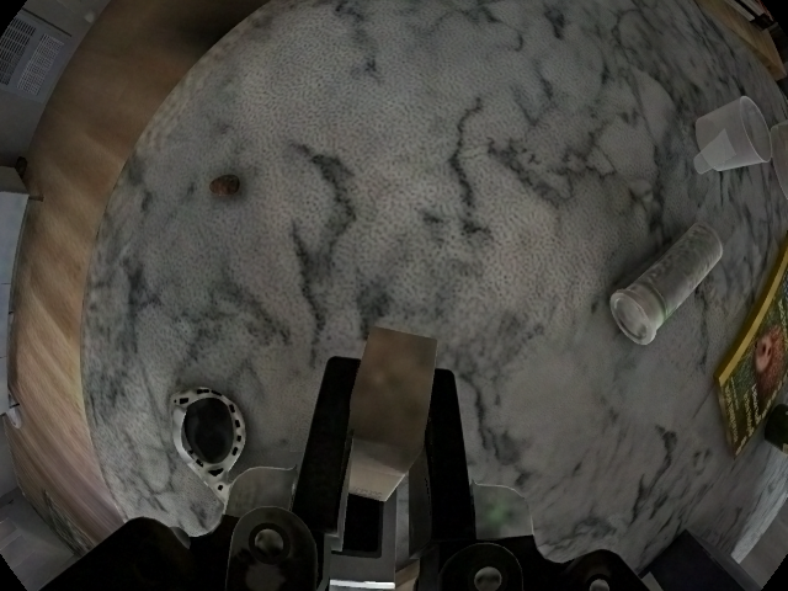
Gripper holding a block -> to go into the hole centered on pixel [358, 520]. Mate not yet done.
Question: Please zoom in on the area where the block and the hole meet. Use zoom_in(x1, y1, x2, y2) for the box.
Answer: zoom_in(190, 221, 560, 591)
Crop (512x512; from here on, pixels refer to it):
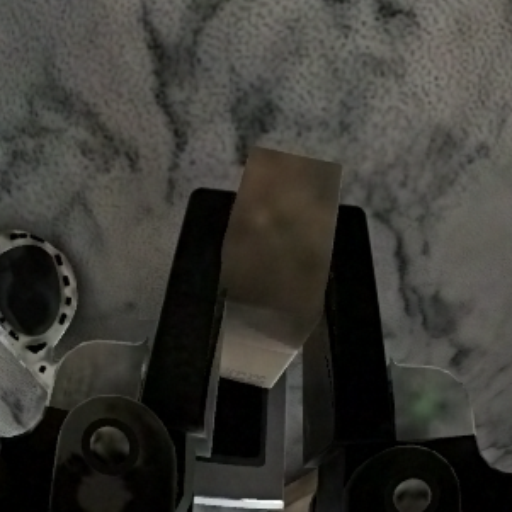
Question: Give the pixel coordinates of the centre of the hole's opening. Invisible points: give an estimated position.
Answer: (232,414)
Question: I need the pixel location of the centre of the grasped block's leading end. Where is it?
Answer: (254,342)
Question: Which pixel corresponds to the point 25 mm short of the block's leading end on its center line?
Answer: (256,321)
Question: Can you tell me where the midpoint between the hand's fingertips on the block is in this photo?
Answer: (271,233)
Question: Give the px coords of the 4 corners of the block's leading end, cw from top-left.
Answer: (238,297), (288,307), (271,389), (218,377)
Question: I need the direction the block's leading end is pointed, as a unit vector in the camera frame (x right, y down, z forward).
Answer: [-0.08, 0.68, 0.73]
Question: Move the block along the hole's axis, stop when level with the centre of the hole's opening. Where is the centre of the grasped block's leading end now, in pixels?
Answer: (256,361)
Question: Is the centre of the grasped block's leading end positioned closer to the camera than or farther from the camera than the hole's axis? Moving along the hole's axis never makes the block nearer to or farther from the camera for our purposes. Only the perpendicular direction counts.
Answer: farther
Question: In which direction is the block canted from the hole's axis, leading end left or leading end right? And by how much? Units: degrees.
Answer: 1° left
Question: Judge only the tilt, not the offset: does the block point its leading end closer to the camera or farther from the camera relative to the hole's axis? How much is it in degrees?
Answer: 13° farther
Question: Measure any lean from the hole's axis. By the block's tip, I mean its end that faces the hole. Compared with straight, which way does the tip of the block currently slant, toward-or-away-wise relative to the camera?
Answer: Away from the camera
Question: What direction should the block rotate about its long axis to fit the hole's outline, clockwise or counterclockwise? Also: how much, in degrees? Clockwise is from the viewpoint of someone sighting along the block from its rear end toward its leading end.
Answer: 9° counterclockwise
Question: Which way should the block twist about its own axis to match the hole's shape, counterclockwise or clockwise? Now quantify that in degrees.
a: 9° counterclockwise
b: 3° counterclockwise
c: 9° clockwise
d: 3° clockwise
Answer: a
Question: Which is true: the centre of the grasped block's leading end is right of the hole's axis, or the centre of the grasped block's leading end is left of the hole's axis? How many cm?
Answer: 1.02 cm right
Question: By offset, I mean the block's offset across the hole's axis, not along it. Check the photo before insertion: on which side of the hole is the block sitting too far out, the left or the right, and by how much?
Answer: The right, 10.2 mm
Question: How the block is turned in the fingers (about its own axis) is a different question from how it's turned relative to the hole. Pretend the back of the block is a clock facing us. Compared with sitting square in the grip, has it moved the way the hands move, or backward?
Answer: It has moved the way the hands move, 8°.
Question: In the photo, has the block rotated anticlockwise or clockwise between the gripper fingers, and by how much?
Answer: It has rotated 8° clockwise between the fingers.
